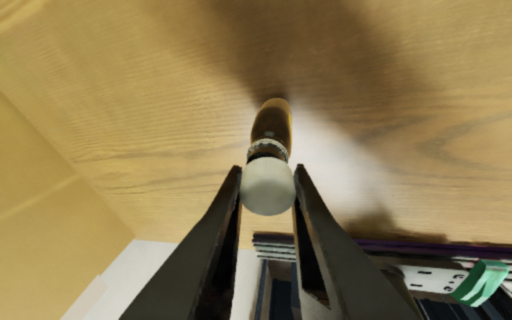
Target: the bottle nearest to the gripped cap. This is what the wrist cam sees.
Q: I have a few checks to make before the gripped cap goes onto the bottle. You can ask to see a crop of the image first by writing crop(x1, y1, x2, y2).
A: crop(210, 130, 310, 230)
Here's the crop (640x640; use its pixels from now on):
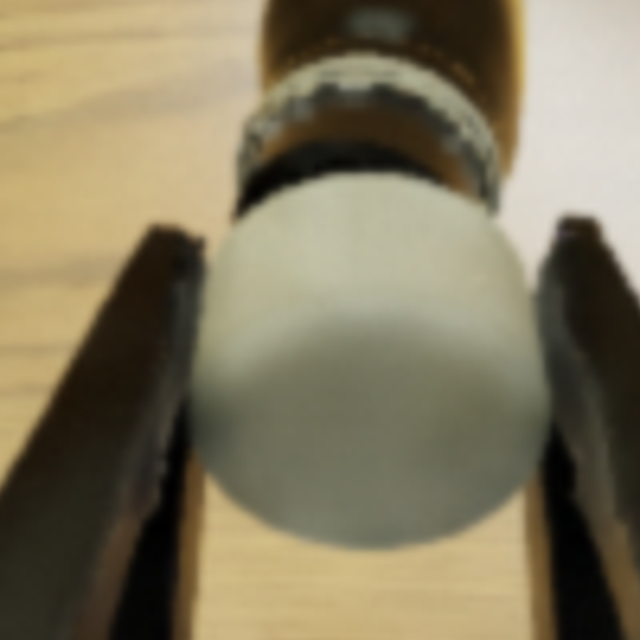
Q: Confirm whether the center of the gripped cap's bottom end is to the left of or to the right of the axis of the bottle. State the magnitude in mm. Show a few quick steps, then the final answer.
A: Leading end at (365, 309), bottle at (348, 249)
Gap along the axis ≈ 8.6 mm
Pushed straight on, it lands at (377, 255)
Its miss has a component of 29.4 px right
Scale that way ≈ 10.15 px/mm
Offset = 29.4 / 10.15 = 2.9 mm
Answer: right, 2.9 mm
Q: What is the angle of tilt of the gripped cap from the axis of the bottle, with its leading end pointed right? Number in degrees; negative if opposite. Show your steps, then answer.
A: Leading end at (365, 309)
10 mm back along its center line: (366, 386)
If it were straight, that would be at (349, 384)
The difference has a component of 17.6 px right
At about 12.11 px/mm, that's 17.6 / 12.11 = 1.5 mm
Its rear end leans asin(1.5 / 10) = 9° that way, so its leading end points left
Answer: -9
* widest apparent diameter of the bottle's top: 248 px
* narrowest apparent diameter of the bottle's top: 199 px
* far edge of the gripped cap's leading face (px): (336, 423)
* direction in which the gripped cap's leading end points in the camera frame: [0.05, -0.54, 0.84]
